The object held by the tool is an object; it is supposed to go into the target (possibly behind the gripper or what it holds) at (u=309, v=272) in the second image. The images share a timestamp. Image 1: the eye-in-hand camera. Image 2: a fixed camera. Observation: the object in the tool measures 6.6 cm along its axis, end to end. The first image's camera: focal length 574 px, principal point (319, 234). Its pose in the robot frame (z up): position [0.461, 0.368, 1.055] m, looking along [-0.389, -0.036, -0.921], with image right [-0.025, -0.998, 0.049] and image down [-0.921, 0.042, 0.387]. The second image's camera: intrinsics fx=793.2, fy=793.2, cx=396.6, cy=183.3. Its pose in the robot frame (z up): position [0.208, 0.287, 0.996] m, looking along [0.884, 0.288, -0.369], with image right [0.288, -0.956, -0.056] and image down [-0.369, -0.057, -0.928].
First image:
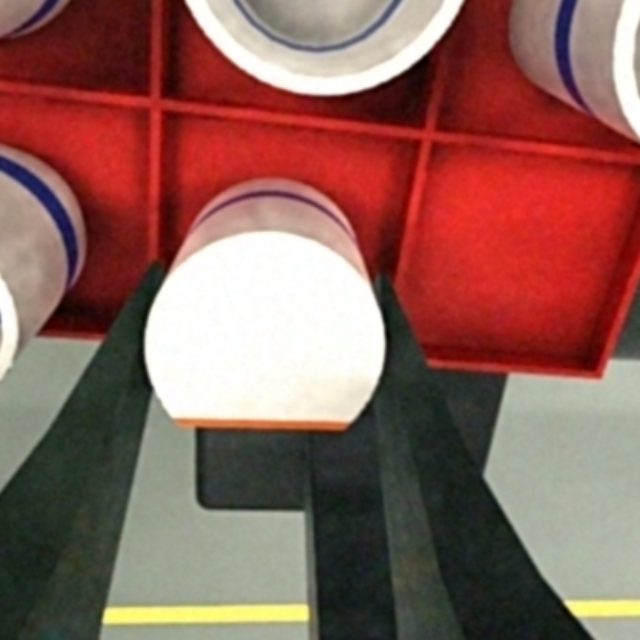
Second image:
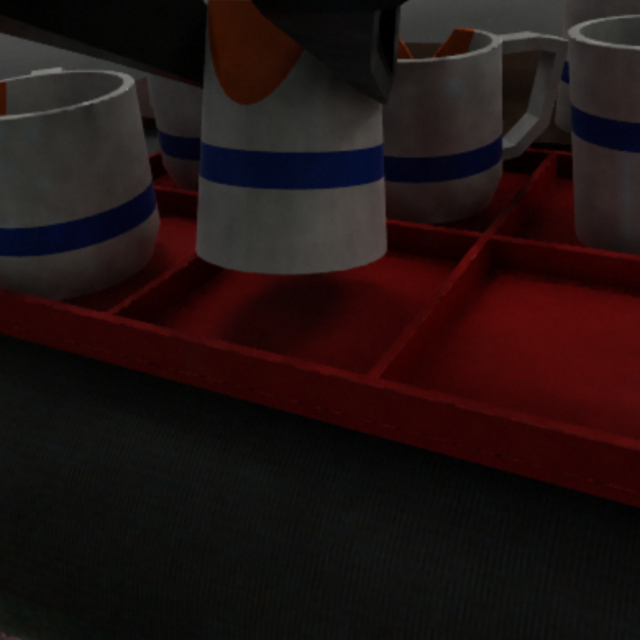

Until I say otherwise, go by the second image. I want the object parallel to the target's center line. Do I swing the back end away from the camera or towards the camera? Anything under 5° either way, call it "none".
Towards

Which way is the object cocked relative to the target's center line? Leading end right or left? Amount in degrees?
Left, 7°

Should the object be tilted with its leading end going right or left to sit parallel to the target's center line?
Right
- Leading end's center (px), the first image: (272, 266)
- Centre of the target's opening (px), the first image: (281, 244)
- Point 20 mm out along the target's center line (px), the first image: (280, 273)
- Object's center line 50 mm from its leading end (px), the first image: (268, 321)
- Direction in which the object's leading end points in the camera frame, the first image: [-0.06, -0.18, 0.98]
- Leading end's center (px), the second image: (292, 247)
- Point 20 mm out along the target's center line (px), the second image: (302, 208)
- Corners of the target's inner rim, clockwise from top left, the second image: (111, 314), (271, 205), (481, 236), (366, 375)
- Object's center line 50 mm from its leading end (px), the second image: (293, 64)
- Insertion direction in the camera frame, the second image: [0.06, 0.93, 0.37]
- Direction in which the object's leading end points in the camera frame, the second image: [-0.03, 0.98, 0.18]
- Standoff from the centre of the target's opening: 9.1 mm
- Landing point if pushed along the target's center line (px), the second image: (296, 276)
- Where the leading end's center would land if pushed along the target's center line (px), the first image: (272, 253)

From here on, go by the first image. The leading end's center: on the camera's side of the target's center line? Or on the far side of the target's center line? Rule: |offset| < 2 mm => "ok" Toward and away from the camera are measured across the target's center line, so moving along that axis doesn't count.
Far side

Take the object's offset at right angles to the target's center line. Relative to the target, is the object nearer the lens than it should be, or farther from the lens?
Farther
